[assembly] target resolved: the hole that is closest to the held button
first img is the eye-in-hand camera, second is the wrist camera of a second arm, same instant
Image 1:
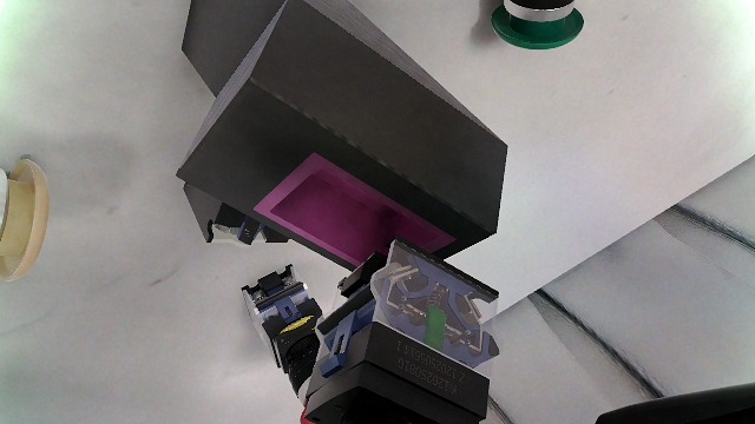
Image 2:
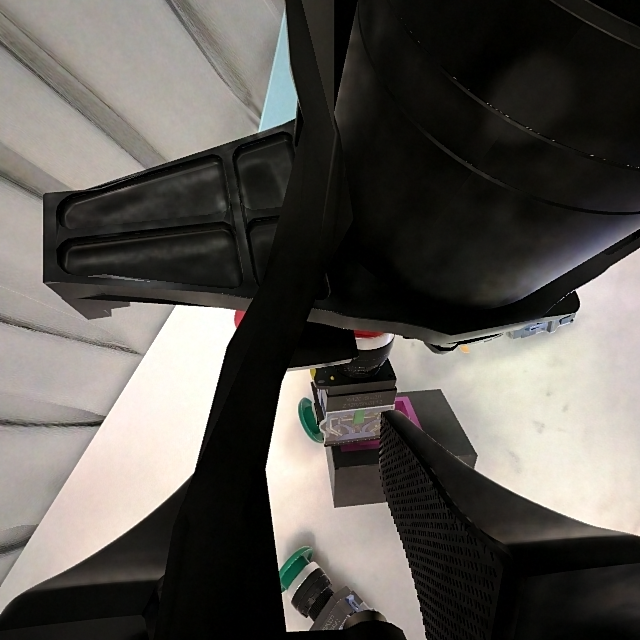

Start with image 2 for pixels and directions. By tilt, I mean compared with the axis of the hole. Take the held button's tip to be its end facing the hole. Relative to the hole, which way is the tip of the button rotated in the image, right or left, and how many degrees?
Left, 4 degrees
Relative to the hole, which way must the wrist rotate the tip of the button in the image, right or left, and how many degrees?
Right, 4 degrees
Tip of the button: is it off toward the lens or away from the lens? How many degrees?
Away from the lens, 4°
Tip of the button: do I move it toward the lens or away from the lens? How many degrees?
Toward the lens, 4°
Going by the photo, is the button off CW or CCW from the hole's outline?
It's off 4° CCW.
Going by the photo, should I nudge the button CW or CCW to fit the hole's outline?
Nudge it 4° CW.
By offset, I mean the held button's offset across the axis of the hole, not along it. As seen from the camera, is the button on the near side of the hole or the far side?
near
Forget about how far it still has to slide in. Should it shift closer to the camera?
No
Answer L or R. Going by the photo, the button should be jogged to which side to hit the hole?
R
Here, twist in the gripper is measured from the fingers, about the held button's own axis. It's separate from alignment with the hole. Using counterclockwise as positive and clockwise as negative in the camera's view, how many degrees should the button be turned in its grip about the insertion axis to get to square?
+5°
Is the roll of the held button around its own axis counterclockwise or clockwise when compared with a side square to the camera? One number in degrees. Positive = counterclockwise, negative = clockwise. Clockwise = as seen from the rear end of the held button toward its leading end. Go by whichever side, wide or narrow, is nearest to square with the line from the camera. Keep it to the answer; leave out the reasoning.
20
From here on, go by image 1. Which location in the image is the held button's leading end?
(416, 287)
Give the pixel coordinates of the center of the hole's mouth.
(351, 223)
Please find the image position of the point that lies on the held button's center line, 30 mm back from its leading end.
(395, 391)
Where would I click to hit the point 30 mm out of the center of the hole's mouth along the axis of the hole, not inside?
(323, 319)
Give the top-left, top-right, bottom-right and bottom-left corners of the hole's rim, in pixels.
(268, 211), (321, 165), (439, 236), (376, 271)
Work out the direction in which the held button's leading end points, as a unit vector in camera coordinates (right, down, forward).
[0.20, -0.73, 0.65]
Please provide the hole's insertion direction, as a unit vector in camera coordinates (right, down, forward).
[0.22, -0.79, 0.57]
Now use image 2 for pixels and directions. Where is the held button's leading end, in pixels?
(349, 419)
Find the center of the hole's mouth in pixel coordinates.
(377, 421)
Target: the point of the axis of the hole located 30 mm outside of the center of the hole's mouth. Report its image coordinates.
(380, 380)
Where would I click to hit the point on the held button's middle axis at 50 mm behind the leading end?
(358, 344)
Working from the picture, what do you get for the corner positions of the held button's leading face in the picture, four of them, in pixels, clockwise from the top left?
(313, 401), (371, 395), (388, 438), (323, 447)
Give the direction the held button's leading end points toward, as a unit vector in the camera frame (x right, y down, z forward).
[-0.04, 0.81, 0.59]
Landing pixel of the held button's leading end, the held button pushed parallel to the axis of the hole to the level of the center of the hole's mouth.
(348, 439)
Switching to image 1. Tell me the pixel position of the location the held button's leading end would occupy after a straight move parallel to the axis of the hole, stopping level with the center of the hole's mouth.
(425, 240)
